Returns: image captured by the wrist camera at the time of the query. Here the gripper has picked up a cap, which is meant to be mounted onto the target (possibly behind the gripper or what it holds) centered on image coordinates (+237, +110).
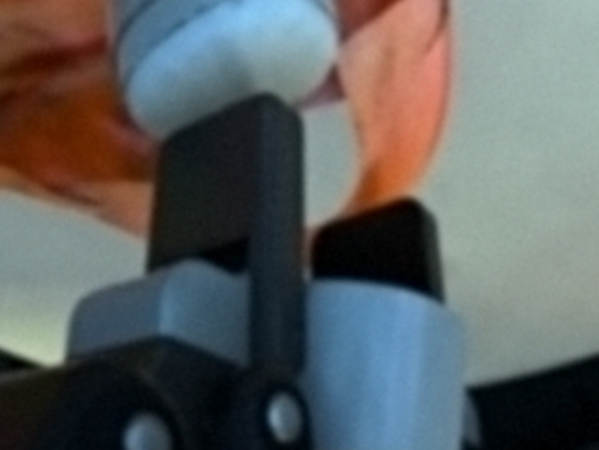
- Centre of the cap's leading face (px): (308, 326)
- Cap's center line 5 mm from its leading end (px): (303, 361)
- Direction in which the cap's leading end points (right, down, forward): [0.13, -0.80, 0.58]
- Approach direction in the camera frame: [-0.20, -0.72, 0.66]
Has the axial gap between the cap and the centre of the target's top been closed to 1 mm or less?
No
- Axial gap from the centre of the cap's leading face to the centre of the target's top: 40.7 mm
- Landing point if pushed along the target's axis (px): (257, 101)
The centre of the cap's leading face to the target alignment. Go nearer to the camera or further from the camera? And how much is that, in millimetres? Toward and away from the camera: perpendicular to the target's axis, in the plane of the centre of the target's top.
Further, 1.3 mm
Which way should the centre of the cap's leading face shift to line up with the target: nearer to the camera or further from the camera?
Further
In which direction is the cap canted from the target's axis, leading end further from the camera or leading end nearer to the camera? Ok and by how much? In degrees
Nearer, 6°
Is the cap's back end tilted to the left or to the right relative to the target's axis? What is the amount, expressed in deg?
Left, 19°
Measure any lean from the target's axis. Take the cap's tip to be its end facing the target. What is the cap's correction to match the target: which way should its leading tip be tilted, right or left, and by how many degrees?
Left, 19 degrees
